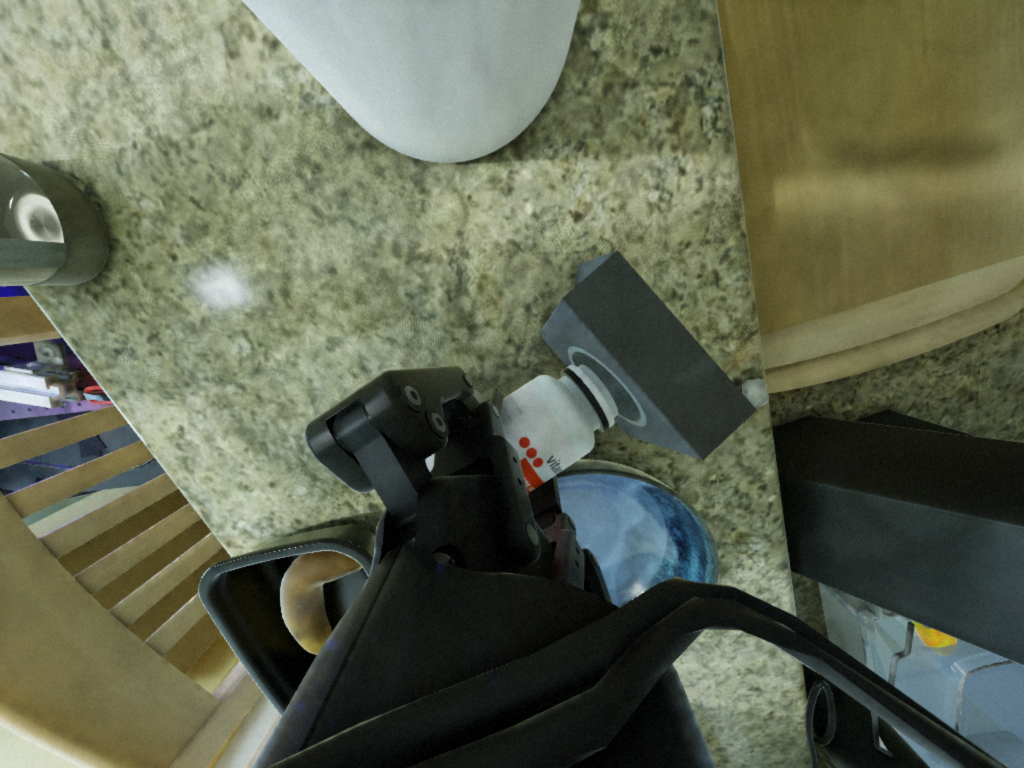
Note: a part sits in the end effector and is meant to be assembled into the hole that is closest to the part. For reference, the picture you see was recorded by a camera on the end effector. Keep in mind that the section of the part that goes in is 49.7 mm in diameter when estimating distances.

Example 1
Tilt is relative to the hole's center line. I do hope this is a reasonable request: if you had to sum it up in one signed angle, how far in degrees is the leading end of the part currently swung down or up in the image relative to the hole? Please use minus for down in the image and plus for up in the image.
-8°
